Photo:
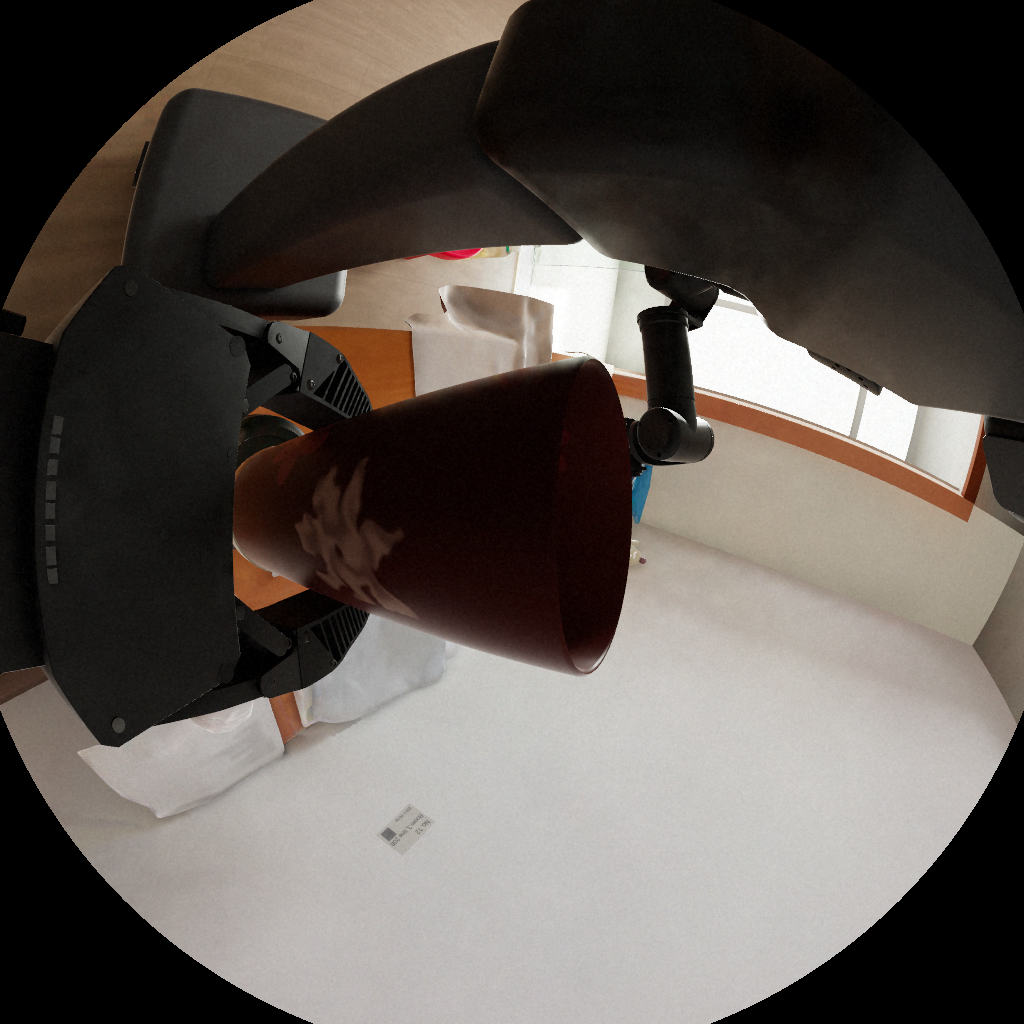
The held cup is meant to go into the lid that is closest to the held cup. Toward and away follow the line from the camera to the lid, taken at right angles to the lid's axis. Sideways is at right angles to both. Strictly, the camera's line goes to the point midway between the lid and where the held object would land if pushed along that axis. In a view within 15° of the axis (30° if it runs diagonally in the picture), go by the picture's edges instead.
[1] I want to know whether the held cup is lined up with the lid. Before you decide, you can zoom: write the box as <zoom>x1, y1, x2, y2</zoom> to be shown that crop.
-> <zoom>150, 320, 750, 920</zoom>
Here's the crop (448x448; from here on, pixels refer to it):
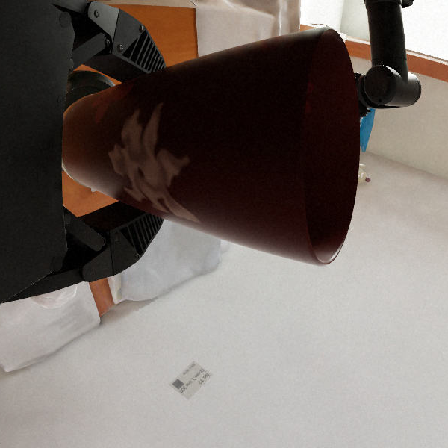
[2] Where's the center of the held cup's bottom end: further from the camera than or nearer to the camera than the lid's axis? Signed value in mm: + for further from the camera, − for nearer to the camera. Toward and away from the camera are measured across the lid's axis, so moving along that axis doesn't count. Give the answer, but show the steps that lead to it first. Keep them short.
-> Leading end at [94, 141], lid at [86, 126]
Gap along the axis ≈ 38.9 mm
Pushed straight in, it lands at [75, 126]
Its miss has a component of 9.5 px nearer to the camera
Scale that way ≈ 1.0 px/mm
Offset = 9.5 / 1.0 = 9.5 mm
Answer: -9.5
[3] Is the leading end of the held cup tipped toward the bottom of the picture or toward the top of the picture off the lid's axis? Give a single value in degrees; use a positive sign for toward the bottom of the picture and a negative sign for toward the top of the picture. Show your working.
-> Leading end at [94, 141]
50 mm back along its center line: [131, 142]
If it were straight, that would be at [129, 166]
The difference has a component of 21.2 px toward the top of the picture
At about 1.66 px/mm, that's 21.2 / 1.66 = 12.8 mm
Its back end leans asin(12.8 / 50) = 15° that way, so its leading end points toward the bottom of the picture
Answer: 15
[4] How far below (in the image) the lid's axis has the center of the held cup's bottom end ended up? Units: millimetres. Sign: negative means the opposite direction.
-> 6.1
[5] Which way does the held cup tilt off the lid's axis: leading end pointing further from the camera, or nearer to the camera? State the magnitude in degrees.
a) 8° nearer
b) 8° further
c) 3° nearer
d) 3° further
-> b
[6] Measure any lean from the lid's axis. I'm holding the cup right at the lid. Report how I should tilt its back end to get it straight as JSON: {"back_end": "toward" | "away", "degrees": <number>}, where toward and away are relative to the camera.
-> {"back_end": "away", "degrees": 8}
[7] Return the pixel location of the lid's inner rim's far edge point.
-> [113, 145]
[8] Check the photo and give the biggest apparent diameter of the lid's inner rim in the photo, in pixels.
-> 83 px
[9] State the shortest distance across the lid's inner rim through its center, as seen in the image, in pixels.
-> 69 px
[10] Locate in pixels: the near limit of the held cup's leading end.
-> [59, 118]
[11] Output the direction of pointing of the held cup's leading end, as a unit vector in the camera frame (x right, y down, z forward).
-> [-0.89, -0.02, 0.45]
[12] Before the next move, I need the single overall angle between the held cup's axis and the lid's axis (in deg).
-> 17°
